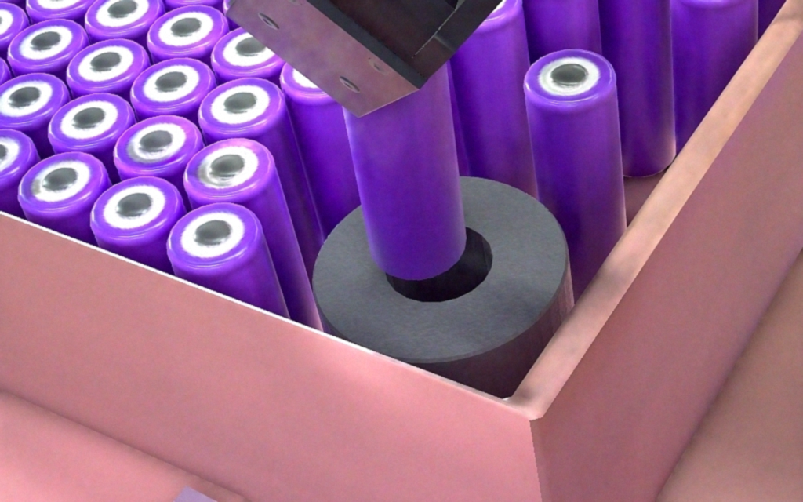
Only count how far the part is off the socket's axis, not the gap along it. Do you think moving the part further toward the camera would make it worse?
Yes
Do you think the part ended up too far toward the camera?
Yes
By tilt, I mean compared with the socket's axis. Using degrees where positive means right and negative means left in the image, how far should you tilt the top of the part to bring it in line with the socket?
-2°
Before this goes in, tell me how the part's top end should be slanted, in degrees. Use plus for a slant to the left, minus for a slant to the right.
+2°
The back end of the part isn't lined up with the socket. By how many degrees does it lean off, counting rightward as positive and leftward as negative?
+2°
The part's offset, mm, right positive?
-3.1 mm
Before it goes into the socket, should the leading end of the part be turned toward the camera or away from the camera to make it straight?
toward
